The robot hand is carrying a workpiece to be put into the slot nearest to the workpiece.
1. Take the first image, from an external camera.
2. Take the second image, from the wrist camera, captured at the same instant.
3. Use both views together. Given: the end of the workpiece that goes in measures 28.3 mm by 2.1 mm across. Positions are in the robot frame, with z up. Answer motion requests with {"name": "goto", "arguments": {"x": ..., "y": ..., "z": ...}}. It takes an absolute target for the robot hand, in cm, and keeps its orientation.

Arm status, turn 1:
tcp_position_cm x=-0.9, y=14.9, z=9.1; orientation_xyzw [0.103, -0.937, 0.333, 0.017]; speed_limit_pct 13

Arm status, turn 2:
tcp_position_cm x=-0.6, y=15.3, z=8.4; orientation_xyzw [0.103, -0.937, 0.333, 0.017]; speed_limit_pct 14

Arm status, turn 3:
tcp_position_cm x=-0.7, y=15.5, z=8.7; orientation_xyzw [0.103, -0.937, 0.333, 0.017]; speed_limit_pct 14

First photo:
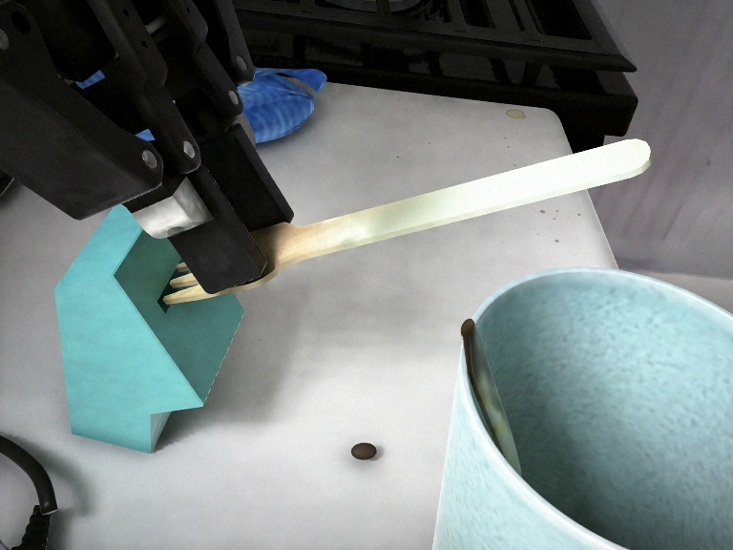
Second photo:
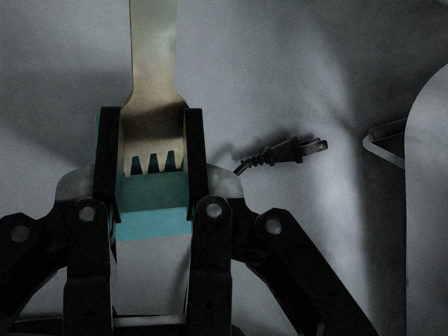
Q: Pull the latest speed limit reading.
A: 14%
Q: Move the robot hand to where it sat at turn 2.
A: {"name": "goto", "arguments": {"x": -0.6, "y": 15.3, "z": 8.4}}
